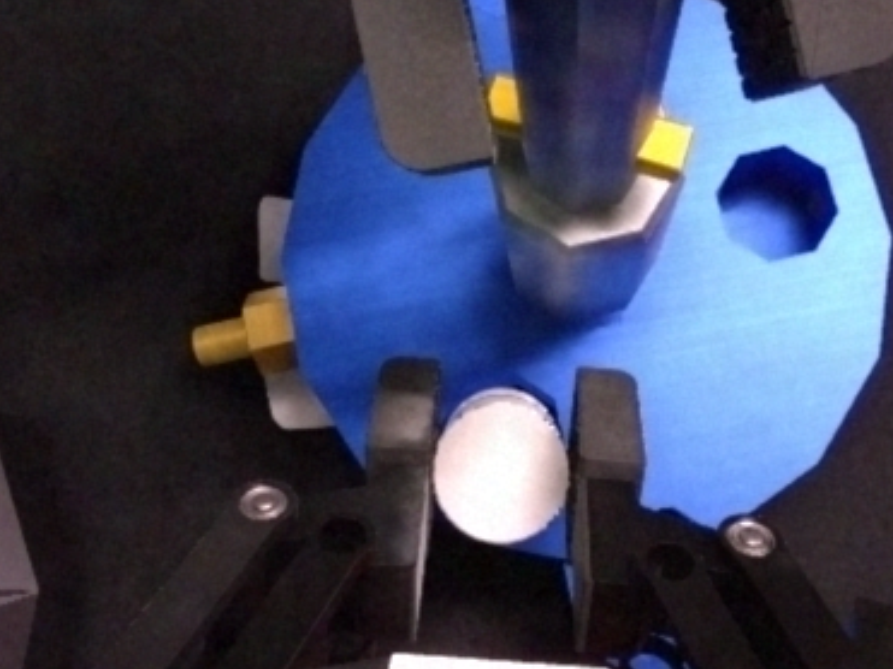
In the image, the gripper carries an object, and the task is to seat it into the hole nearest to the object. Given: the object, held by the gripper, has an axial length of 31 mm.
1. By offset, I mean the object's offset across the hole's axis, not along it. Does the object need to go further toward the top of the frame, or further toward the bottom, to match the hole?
Further toward the top
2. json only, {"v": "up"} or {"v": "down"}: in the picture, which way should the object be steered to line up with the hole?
{"v": "up"}
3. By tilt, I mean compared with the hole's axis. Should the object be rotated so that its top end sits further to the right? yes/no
no
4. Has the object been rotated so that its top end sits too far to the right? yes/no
yes
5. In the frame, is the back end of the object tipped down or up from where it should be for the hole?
down
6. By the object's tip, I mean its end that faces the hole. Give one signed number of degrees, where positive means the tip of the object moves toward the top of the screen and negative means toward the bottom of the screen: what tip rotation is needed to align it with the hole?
-9
